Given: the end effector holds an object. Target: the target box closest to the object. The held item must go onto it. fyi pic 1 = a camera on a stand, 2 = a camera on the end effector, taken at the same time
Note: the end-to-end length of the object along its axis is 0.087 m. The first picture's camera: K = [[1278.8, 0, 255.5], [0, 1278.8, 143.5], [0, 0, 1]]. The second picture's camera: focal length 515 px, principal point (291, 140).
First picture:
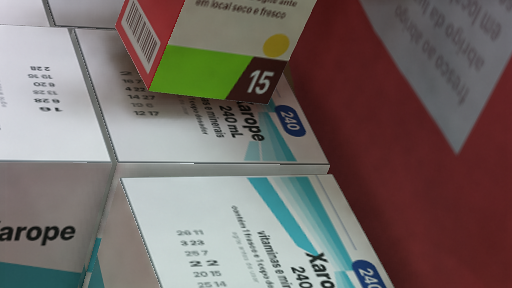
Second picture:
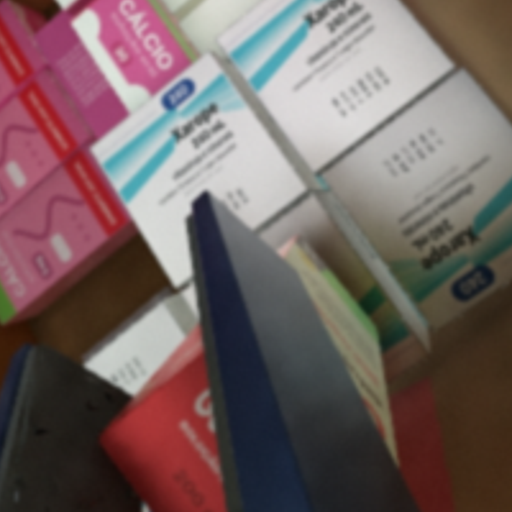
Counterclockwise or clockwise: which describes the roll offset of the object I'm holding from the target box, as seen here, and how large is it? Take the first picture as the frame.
Counterclockwise, 3°.
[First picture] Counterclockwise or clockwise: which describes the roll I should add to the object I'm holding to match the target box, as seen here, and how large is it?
Clockwise, 3°.
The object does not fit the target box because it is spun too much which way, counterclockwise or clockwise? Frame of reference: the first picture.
counterclockwise
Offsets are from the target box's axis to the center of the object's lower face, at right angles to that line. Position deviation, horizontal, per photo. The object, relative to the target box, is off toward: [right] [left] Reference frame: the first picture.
Left
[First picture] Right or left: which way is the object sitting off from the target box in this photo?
left
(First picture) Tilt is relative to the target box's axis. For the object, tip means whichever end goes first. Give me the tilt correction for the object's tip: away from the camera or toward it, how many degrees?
Away from the camera, 6°
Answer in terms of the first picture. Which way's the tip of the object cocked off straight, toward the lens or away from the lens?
Toward
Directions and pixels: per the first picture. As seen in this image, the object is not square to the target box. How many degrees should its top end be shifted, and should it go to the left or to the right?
5 degrees, to the left
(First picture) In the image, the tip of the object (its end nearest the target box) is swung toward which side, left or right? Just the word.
left
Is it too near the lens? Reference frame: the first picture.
No
